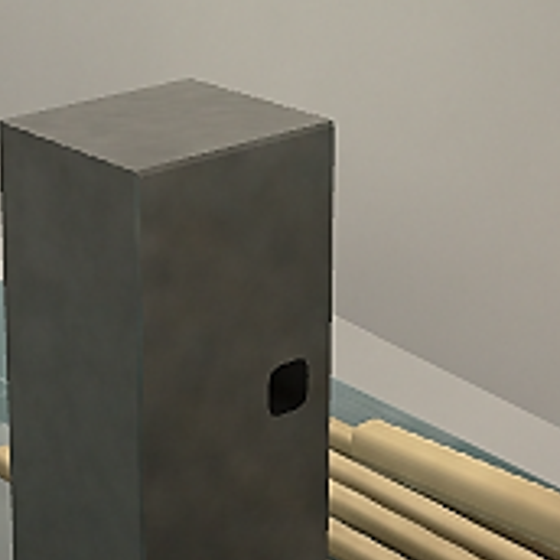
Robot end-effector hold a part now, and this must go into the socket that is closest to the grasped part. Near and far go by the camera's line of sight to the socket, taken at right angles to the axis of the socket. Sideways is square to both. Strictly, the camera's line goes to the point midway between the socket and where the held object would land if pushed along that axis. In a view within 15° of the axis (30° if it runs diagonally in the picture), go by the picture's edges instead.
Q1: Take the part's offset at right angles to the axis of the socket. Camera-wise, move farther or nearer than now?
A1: Farther
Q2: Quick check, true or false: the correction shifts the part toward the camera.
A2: False
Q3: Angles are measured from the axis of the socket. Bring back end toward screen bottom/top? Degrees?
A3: Toward screen bottom, 3°
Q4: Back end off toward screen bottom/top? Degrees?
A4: Toward screen top, 3°
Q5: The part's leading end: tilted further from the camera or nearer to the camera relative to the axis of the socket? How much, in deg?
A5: 1 degree further
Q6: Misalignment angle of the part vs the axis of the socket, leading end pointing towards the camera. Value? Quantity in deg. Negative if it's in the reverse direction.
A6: -1
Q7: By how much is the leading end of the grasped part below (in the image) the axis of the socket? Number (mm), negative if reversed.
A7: 2.0
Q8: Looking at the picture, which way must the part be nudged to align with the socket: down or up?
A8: Up
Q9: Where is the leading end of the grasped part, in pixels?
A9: (363,439)
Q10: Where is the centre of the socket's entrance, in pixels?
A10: (288,387)
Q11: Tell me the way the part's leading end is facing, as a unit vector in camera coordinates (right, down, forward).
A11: [-0.63, -0.13, 0.77]
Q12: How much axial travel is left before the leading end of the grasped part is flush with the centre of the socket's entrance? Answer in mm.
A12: 17.6 mm
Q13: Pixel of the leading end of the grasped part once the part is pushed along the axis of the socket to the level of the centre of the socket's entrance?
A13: (275,396)
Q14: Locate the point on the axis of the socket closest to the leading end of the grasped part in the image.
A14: (376,429)
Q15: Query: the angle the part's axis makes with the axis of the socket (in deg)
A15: 3
